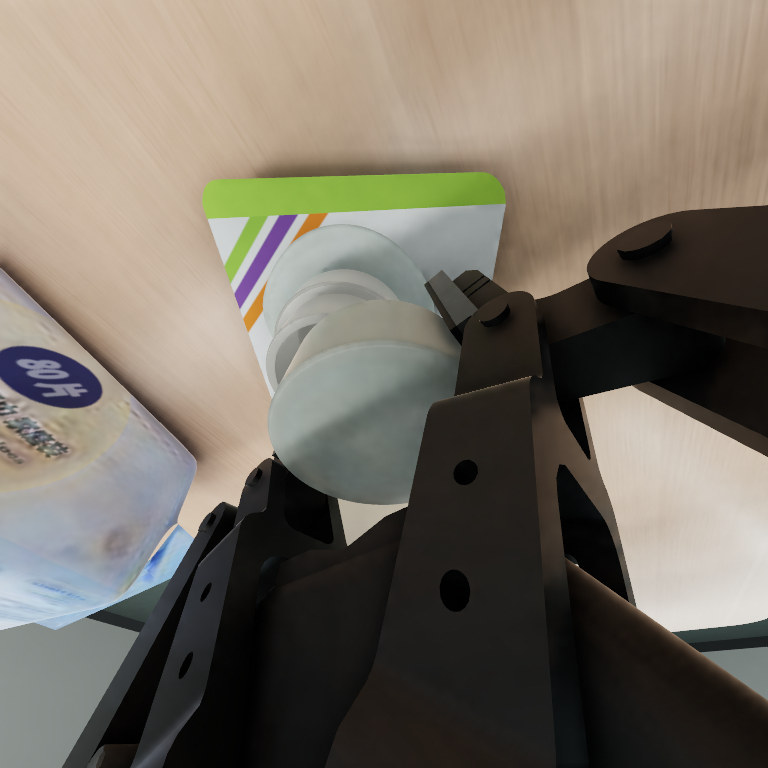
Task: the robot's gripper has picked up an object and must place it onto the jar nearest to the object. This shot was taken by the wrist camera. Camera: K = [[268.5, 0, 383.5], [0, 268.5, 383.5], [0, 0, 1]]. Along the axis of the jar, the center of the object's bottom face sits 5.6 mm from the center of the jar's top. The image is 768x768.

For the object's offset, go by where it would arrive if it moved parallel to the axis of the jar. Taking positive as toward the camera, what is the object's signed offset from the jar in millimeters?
+4 mm
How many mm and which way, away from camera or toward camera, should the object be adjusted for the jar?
4 mm away from the camera.
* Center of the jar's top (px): (334, 378)
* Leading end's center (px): (383, 386)
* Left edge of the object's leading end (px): (294, 373)
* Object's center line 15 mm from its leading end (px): (383, 420)
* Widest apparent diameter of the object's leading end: 178 px
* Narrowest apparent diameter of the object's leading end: 146 px
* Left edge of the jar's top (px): (264, 367)
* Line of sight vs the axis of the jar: 35 degrees
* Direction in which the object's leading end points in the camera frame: [0.00, -0.58, 0.81]
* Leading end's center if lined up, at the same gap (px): (331, 389)
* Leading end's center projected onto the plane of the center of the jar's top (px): (383, 376)
